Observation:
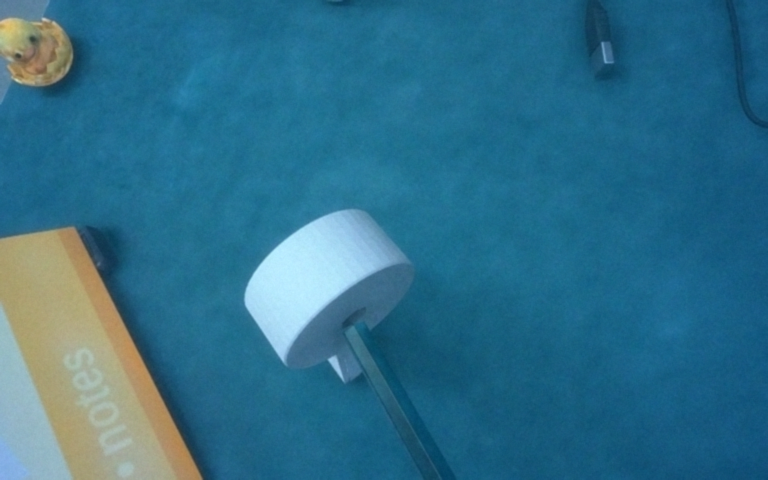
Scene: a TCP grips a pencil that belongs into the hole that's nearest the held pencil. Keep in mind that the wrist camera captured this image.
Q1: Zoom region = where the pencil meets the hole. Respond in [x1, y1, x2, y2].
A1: [280, 290, 420, 430]
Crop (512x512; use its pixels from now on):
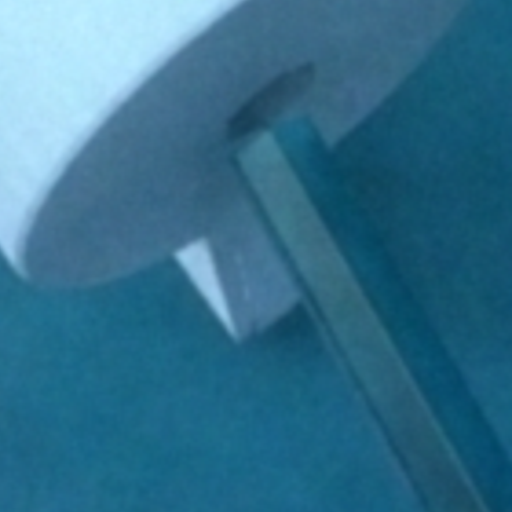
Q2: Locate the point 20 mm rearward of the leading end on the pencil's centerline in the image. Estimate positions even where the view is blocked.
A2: [388, 352]
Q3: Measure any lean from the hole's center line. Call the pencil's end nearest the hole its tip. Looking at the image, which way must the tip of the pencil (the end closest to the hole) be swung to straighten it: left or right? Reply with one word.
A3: left
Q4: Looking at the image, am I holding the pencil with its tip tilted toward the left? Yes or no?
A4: No
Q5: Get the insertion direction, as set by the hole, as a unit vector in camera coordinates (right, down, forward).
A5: [-0.61, -0.70, 0.37]
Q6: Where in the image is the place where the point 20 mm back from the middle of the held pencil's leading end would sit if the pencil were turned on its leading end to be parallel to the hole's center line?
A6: [416, 334]
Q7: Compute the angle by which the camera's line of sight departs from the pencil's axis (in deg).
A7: 71
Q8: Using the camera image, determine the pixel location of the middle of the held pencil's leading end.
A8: [269, 143]
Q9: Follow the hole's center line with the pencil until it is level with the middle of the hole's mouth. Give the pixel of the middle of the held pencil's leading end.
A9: [233, 96]
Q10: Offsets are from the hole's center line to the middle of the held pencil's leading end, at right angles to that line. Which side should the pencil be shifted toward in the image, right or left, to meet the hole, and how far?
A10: Right, 2 mm
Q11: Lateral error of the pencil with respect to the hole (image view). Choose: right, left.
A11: Left
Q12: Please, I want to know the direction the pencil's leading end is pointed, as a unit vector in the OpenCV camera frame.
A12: [-0.50, -0.75, 0.44]
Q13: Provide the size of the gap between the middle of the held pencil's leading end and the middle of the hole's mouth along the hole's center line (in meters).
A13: 0.005
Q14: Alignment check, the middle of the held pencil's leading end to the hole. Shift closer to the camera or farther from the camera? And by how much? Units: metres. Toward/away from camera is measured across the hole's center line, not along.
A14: 0.008 m farther
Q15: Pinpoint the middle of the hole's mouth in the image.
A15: [271, 101]
